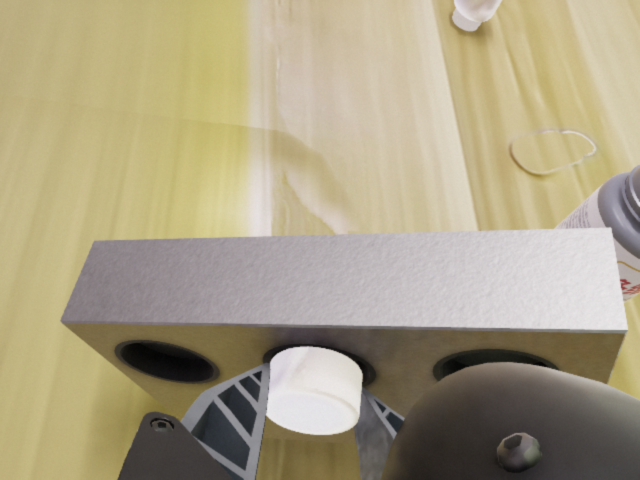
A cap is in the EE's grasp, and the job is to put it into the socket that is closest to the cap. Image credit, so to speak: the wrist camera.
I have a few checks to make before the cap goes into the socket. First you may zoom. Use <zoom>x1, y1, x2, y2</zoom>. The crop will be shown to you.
<zoom>210, 270, 420, 480</zoom>
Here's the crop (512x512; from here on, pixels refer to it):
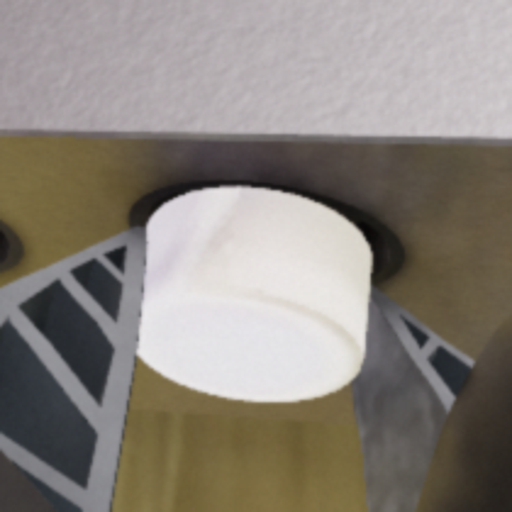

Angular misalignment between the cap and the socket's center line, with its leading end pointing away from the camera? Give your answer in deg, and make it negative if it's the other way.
8

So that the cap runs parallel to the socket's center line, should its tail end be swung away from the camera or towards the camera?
away

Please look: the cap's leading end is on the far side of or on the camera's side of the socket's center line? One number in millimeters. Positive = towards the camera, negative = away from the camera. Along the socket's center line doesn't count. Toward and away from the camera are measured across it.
3.3

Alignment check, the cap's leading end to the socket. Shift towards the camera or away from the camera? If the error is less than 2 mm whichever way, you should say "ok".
away

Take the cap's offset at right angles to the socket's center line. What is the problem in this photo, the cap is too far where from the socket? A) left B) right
A

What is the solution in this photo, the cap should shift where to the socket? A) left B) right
B
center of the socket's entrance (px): [265, 241]
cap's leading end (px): [258, 244]
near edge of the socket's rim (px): [273, 190]
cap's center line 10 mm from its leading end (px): [248, 320]
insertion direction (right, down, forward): [0.14, -0.82, 0.56]
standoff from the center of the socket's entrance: 1.9 mm
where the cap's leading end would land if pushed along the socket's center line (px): [261, 230]
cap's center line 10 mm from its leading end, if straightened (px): [246, 324]
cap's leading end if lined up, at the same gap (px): [263, 255]
